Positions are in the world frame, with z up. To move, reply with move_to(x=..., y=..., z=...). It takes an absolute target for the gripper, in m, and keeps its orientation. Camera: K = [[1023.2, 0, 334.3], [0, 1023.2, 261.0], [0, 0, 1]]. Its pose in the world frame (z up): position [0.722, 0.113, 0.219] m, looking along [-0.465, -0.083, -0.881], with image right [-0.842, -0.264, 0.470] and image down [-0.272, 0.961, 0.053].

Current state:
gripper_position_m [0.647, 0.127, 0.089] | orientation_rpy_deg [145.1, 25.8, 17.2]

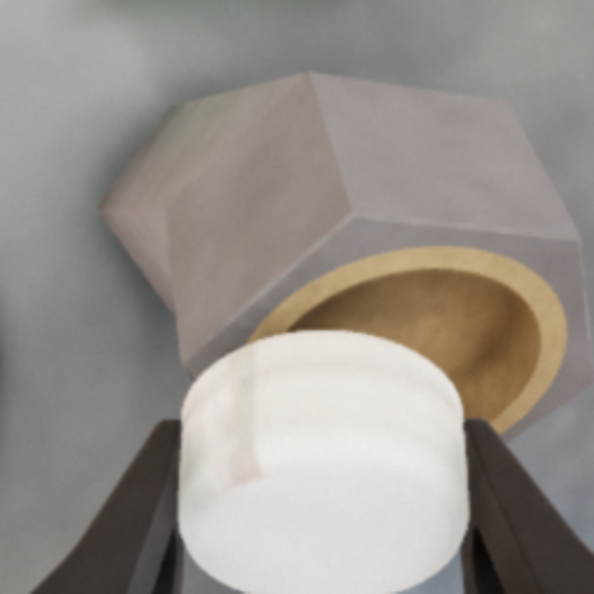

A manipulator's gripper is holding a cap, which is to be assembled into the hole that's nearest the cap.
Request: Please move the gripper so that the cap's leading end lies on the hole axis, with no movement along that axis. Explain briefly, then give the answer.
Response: Now at [0.647, 0.127, 0.089]
Move by [-0.014, -0.004, 0.003]
x: 0.647 - 0.014 = 0.633
y: 0.127 - 0.004 = 0.123
z: 0.089 + 0.003 = 0.092
Answer: move_to(x=0.633, y=0.123, z=0.092)
